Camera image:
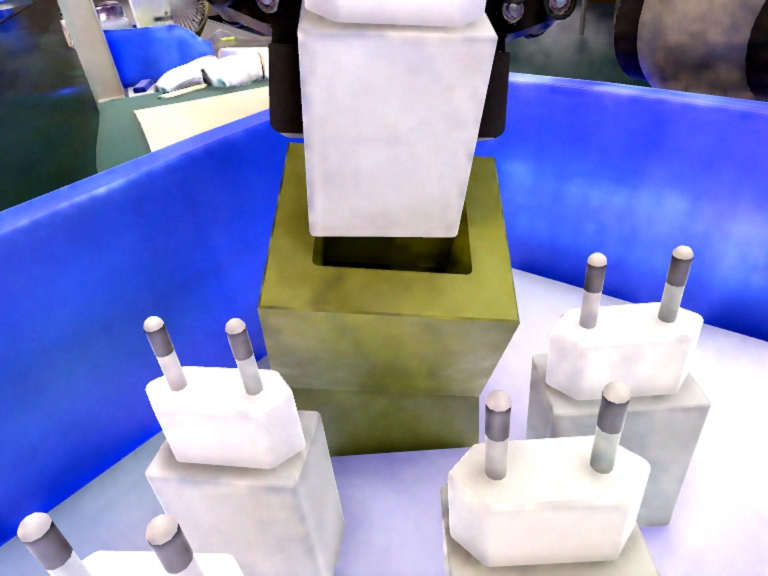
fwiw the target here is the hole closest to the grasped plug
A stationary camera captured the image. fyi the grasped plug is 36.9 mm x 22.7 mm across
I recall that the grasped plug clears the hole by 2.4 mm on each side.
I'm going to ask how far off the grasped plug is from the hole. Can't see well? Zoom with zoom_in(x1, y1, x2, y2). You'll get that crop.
zoom_in(150, 0, 610, 460)
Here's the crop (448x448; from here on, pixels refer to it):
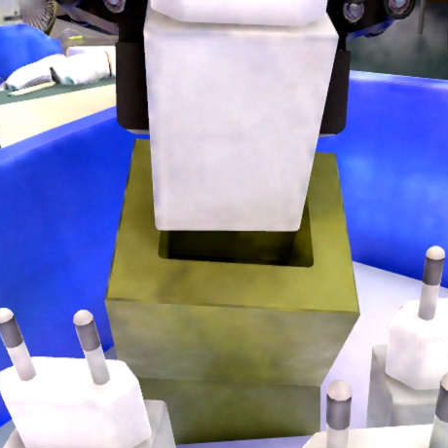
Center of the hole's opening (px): [236, 223]
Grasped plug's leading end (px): [226, 204]
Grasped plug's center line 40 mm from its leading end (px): [236, 54]
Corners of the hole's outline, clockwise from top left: [166, 183], [307, 193], [314, 267], [157, 258]
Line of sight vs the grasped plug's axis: 52.2 deg
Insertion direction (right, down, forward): [-0.08, 0.57, 0.82]
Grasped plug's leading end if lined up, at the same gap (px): [239, 207]
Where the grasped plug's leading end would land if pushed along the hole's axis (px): [224, 220]
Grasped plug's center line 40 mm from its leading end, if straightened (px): [240, 69]
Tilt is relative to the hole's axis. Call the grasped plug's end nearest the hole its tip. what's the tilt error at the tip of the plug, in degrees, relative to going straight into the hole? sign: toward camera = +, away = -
+8.5°
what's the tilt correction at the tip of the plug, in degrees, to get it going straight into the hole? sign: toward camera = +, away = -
-8.5°
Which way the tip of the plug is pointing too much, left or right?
It points too much to the right.
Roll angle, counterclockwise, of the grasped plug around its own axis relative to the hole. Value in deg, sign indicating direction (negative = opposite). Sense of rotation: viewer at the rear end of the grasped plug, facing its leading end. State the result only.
3.7
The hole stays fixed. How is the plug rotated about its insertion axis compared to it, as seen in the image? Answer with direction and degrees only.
counterclockwise 3.7 degrees
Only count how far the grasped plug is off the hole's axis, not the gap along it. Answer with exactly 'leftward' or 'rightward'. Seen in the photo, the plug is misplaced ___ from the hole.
leftward
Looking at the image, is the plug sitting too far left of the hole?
Yes
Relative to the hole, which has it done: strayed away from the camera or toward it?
away
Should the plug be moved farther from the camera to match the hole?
No
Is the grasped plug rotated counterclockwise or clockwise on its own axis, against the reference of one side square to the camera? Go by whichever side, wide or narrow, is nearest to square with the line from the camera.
Counterclockwise
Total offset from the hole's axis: 3.6 mm
